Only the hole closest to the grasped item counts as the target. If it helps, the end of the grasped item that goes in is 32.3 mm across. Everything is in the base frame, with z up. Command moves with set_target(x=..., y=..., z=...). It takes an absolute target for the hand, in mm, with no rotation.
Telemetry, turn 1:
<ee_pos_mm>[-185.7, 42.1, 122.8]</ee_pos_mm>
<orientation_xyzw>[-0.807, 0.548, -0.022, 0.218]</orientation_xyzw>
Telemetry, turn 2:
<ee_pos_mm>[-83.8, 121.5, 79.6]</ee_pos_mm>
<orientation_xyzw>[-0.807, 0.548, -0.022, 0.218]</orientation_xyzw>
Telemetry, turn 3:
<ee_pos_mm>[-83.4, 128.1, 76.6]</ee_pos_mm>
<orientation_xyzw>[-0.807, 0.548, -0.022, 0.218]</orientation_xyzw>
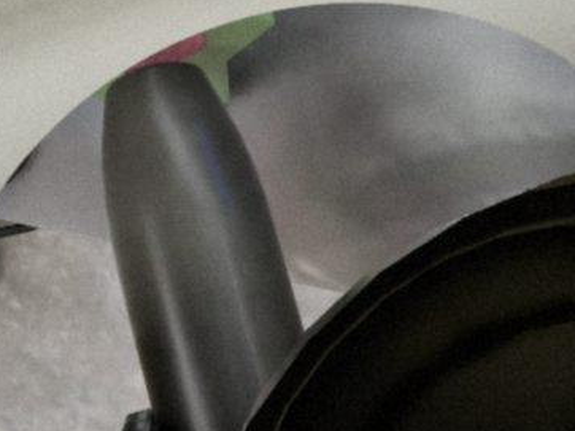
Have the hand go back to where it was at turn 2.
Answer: set_target(x=-83.8, y=121.5, z=79.6)
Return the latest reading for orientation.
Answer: [-0.807, 0.548, -0.022, 0.218]
